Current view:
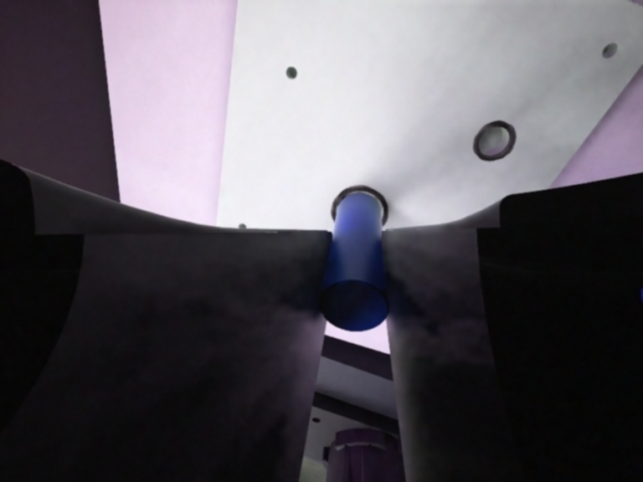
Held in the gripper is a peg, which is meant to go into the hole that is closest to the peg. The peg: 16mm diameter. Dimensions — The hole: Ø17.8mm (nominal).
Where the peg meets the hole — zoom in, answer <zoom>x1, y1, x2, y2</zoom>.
<zoom>270, 160, 460, 350</zoom>
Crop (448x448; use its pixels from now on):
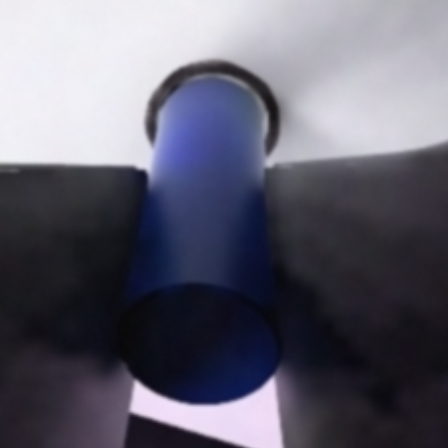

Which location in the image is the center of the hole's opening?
[211, 125]

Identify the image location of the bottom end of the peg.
[210, 123]

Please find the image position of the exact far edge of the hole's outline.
[209, 174]

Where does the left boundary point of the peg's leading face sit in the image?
[159, 121]

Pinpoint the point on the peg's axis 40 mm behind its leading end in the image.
[201, 285]

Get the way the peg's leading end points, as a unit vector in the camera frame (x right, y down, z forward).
[0.13, -0.52, 0.84]

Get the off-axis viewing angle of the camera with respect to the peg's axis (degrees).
26 degrees

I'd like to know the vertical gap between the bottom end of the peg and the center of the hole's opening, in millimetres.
3.7 mm

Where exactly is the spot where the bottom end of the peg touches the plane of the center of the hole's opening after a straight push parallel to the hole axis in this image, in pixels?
[211, 113]

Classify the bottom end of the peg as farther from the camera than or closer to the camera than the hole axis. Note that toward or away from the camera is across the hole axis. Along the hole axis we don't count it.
closer

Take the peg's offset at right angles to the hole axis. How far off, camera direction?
2.1 mm too close to the camera.
